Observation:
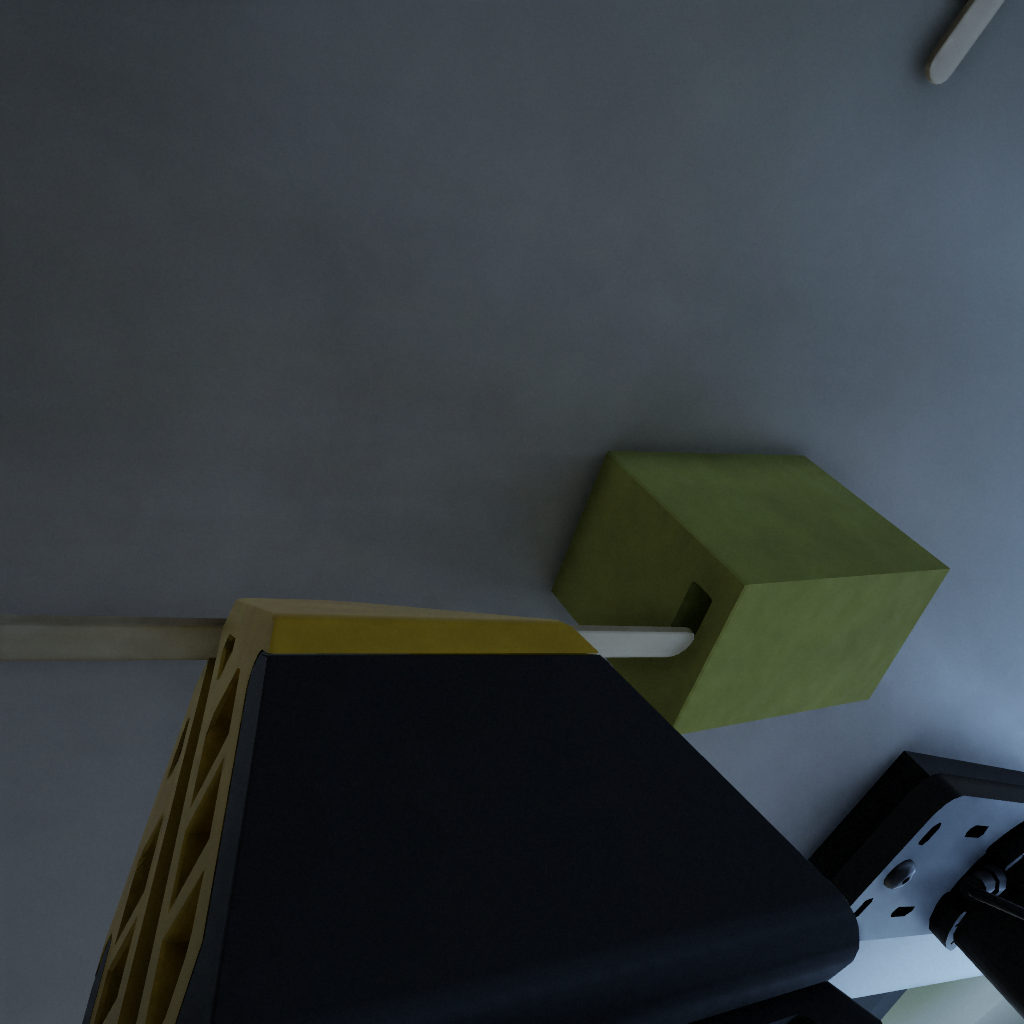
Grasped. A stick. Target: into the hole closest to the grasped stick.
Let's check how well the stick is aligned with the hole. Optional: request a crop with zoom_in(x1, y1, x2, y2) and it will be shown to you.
zoom_in(520, 520, 750, 750)
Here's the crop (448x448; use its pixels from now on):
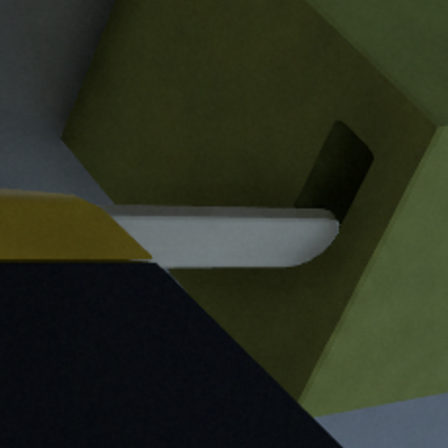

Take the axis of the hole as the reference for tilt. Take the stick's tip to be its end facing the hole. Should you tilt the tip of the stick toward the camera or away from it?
toward

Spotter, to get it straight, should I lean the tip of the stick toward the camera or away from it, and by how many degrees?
Toward the camera, 3.6°

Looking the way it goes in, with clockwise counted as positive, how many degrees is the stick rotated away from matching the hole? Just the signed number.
+10.3
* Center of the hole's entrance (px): (332, 184)
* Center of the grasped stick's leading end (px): (328, 238)
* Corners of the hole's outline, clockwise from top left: (337, 115), (376, 154), (327, 252), (290, 212)
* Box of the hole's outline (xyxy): [290, 115, 376, 252]
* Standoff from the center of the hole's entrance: 1 mm
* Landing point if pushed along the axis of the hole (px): (338, 237)
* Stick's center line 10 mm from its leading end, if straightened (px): (240, 248)
